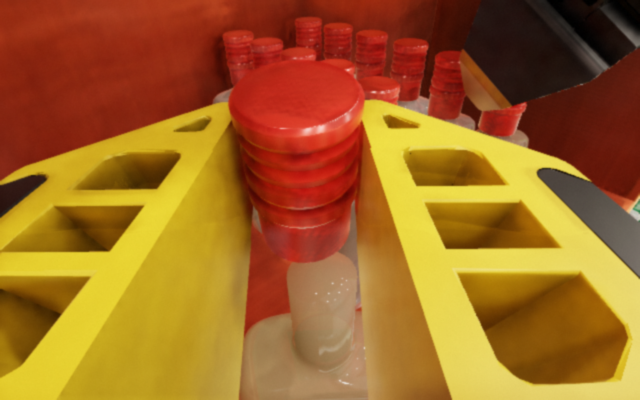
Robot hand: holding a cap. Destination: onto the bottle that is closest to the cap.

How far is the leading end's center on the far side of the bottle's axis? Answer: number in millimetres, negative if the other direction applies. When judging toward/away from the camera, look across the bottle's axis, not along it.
2.5
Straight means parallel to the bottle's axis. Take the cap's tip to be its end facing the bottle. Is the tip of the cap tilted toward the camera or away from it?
away
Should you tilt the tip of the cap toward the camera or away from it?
toward
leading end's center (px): [306, 227]
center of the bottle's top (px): [321, 274]
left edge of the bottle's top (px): [286, 276]
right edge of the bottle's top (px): [357, 273]
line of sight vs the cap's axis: 38°
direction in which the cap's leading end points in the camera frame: [0.02, 0.67, 0.74]
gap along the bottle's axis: 14.8 mm
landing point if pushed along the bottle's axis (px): [308, 268]
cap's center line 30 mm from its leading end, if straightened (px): [299, 108]
